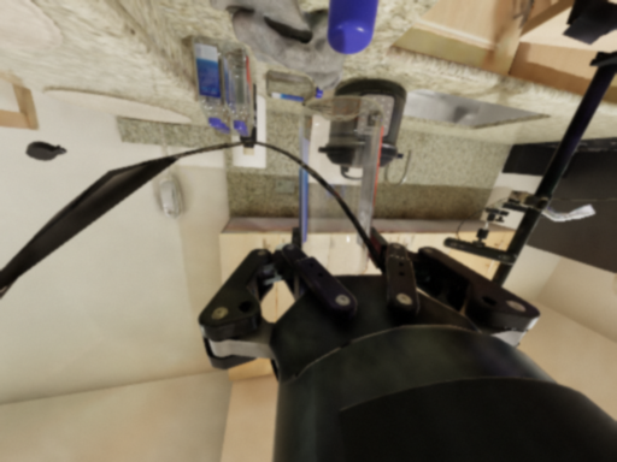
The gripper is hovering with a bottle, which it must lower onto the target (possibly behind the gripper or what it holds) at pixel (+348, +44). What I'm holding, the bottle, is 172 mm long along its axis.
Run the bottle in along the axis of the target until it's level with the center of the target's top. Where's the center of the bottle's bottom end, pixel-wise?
(346, 48)

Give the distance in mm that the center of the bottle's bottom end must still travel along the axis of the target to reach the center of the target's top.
36.2 mm

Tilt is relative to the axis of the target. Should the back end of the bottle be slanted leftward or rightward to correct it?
It should be slanted leftward.

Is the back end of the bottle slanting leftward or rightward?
It slants rightward.

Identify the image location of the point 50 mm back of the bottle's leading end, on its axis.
(336, 175)

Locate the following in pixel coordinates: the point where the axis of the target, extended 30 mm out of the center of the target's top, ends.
(342, 96)

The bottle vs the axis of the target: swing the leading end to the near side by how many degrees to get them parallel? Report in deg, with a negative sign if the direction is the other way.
3

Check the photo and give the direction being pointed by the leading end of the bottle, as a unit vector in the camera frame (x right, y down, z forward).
[0.01, -0.96, -0.28]

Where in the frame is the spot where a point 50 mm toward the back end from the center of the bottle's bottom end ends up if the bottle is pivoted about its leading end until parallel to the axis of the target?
(332, 175)

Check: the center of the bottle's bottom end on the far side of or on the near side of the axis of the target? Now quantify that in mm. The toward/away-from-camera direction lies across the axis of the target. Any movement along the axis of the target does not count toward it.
Far side, 4.2 mm

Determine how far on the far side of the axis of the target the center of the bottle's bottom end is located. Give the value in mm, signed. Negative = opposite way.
4.2

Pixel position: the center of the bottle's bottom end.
(339, 108)
